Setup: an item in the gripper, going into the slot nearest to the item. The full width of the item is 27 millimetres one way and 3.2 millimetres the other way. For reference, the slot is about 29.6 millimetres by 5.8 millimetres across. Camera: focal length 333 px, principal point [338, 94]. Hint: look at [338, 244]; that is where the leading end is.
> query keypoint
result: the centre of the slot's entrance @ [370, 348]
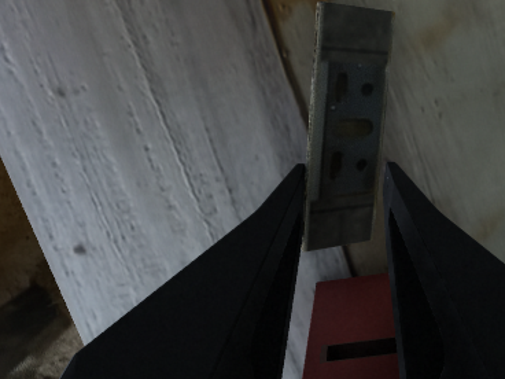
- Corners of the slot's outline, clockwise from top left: [327, 345], [413, 335], [417, 350], [326, 361]
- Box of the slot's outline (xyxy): [326, 335, 417, 361]
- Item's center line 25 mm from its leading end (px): [343, 176]
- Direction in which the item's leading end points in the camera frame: [-0.08, 0.99, 0.13]
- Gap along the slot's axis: 31.3 mm
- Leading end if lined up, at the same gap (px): [355, 261]
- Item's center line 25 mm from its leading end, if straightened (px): [325, 176]
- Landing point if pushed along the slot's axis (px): [352, 323]
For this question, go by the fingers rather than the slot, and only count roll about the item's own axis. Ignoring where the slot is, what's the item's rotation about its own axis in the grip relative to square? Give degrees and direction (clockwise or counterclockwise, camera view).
24° counterclockwise
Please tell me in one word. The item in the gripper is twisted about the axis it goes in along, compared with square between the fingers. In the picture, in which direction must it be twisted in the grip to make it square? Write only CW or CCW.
CW
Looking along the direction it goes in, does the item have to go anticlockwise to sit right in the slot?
No
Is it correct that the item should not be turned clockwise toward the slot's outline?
No
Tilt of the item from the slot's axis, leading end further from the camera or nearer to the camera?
Further
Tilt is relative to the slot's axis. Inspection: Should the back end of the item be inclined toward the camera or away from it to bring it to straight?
The back end should be inclined 2° away from the camera.
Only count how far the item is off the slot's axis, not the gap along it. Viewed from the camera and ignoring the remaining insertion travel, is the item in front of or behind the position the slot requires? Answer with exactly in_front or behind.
behind
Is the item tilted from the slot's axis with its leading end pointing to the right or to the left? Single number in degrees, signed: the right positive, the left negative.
-14
